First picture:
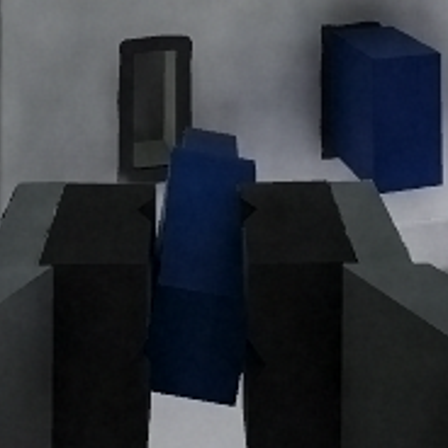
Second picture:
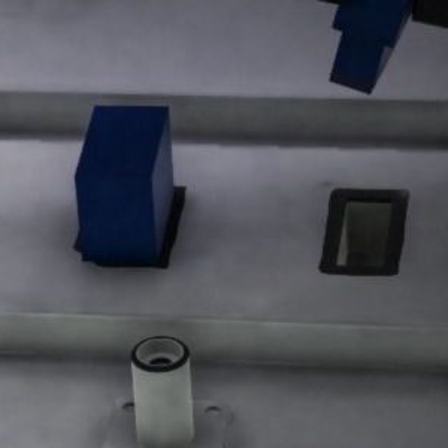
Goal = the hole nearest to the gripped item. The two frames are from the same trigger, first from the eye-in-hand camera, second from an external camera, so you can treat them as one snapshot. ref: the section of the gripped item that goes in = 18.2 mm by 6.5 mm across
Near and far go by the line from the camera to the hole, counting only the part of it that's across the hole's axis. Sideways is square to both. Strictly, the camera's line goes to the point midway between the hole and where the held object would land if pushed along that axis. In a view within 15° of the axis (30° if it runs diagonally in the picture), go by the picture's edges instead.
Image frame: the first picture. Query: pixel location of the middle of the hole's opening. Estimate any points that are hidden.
[155, 109]

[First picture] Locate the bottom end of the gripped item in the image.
[198, 203]

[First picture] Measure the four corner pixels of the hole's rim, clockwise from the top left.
[133, 52], [177, 49], [177, 166], [132, 171]

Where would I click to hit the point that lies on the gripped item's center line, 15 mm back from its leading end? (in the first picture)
[197, 274]

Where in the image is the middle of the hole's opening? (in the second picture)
[364, 231]

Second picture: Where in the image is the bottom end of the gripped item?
[365, 58]

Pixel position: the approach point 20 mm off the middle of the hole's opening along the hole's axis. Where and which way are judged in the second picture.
[362, 122]

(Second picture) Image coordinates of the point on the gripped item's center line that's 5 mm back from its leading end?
[372, 31]

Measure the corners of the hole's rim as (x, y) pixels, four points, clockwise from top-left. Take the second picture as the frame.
[346, 196], [393, 198], [383, 267], [335, 265]

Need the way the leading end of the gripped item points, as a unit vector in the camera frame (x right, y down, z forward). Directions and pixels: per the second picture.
[-0.15, 0.78, 0.61]

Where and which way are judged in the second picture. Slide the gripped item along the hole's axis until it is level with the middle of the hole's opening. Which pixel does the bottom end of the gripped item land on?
[367, 231]

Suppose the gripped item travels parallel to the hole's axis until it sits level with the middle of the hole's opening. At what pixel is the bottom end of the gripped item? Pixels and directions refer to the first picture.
[152, 109]

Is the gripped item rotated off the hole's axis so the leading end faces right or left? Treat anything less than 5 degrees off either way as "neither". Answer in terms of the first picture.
right

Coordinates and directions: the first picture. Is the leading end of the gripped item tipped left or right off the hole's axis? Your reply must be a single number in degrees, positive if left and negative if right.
-12.5

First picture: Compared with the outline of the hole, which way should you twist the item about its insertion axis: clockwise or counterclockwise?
Twist it counterclockwise.

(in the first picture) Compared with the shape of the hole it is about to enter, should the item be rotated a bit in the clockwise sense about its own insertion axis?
No

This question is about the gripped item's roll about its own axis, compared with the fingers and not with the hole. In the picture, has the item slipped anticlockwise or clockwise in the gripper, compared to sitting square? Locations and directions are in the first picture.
clockwise

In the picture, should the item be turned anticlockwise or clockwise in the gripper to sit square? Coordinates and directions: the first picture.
anticlockwise

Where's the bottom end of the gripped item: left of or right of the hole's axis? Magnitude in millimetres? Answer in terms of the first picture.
0.4 mm left

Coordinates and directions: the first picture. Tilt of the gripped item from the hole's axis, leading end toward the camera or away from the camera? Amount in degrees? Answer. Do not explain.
7.1 degrees away

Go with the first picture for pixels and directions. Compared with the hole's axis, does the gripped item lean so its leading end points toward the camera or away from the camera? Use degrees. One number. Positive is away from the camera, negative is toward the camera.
7.1

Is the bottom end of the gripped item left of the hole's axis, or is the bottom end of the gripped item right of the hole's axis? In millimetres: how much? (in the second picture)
0.5 mm right

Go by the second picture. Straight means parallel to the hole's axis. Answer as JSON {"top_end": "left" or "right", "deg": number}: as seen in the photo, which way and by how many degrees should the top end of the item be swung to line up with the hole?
{"top_end": "left", "deg": 14.2}

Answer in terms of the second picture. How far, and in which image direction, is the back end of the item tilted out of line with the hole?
14.2° to the right
